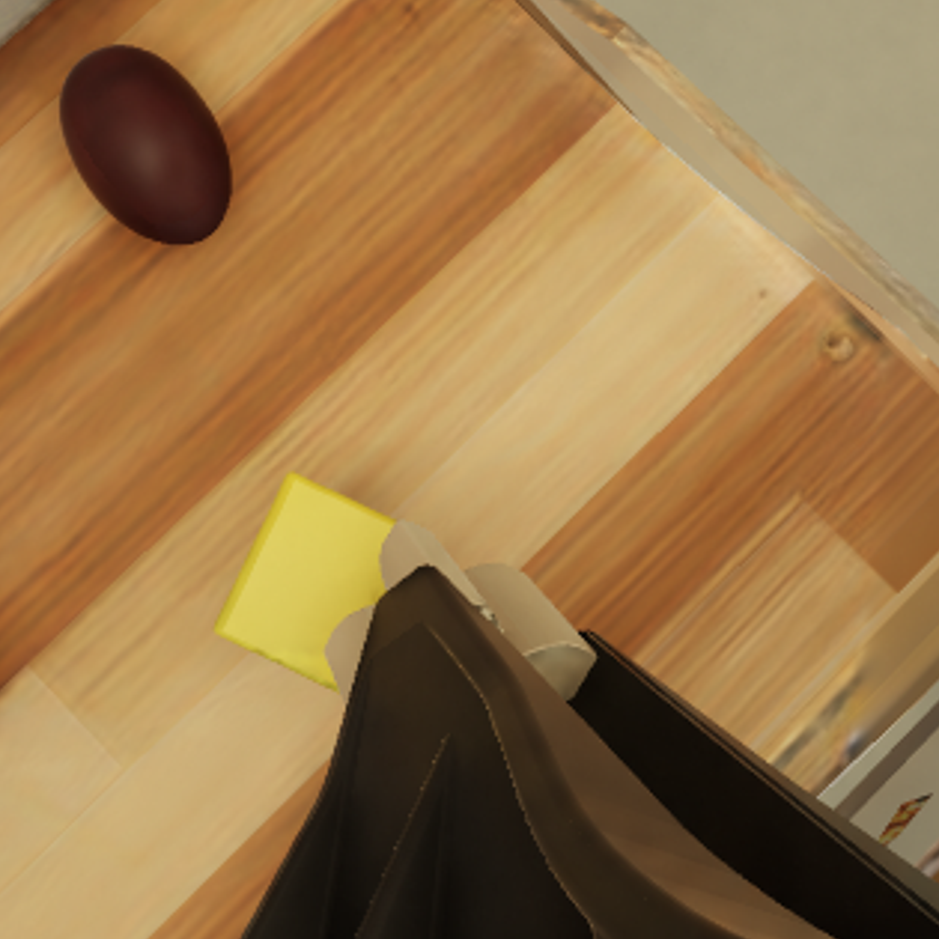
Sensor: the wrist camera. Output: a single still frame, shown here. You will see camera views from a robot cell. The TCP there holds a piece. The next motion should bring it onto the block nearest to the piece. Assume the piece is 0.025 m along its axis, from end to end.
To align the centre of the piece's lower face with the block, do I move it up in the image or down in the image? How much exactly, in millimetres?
Up, 3.0 mm
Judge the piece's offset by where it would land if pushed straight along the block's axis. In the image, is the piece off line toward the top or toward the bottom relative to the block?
Toward the bottom
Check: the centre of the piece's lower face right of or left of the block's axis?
Right
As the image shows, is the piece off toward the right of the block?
Yes
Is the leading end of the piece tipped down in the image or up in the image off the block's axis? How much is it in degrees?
Unclear from this view: somewhere between 41° up and 13° down. I'd look again from closer, or from another side.
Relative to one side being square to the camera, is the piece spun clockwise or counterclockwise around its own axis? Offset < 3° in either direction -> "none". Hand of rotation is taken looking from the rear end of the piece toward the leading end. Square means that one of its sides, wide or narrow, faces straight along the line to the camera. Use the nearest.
Counterclockwise
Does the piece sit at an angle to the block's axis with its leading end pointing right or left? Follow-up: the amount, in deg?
Can't tell exactly from this view: probably between 23° left and 32° right. I'd look again from closer, or from another side.
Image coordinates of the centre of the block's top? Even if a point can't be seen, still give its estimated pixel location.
(327, 587)
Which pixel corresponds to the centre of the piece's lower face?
(426, 613)
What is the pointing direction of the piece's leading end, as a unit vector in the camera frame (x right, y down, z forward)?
[-0.27, -0.30, 0.92]
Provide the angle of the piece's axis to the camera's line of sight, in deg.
33°
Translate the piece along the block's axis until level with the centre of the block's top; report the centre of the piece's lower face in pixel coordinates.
(423, 606)
